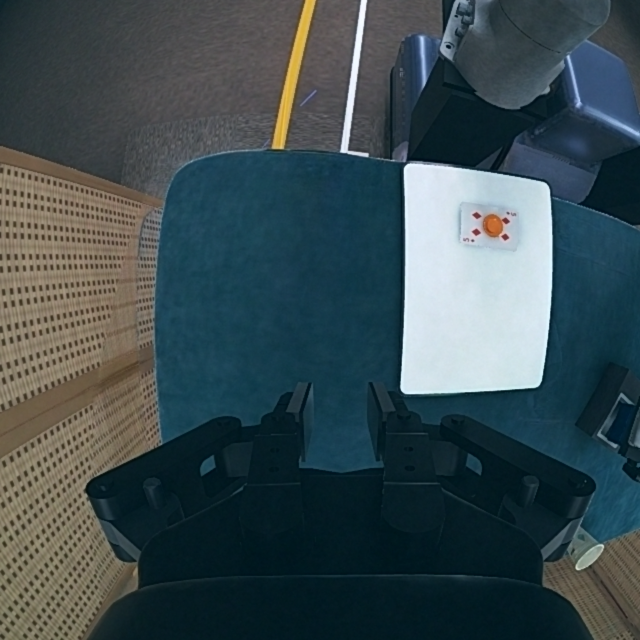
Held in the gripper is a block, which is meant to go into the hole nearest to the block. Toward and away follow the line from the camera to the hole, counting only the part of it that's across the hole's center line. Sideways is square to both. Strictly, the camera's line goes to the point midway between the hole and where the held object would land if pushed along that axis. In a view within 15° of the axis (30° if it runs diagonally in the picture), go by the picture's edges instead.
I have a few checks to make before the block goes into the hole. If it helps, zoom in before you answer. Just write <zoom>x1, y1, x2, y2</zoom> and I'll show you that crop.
<zoom>540, 390, 640, 490</zoom>
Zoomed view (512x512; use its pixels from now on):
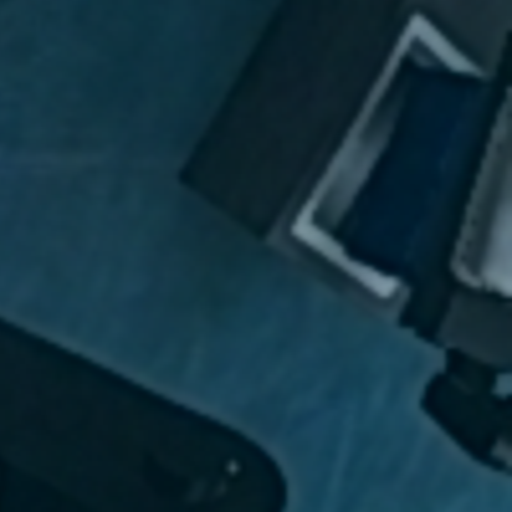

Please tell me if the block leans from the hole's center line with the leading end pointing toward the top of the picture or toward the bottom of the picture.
Down

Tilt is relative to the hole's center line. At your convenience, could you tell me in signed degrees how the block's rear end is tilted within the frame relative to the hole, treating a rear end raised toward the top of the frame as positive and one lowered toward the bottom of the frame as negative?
+8°

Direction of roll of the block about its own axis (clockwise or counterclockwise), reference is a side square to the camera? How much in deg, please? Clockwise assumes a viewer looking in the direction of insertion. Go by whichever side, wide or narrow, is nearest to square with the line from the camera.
8 degrees clockwise

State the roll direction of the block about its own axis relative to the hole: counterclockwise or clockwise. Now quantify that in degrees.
6 degrees counterclockwise

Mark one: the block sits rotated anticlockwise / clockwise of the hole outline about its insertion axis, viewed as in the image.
anticlockwise

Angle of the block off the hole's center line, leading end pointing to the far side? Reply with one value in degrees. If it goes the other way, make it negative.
23

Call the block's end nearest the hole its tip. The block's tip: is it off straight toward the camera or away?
Away, by 23°.
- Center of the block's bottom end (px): (443, 190)
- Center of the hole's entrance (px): (404, 162)
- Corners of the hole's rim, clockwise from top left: (414, 33), (490, 106), (389, 280), (307, 220)
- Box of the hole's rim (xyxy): [307, 33, 490, 280]
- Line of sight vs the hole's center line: 56 degrees
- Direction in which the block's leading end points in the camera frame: [0.33, 0.16, 0.93]
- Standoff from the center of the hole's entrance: 21.3 mm
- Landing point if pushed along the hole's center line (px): (402, 165)
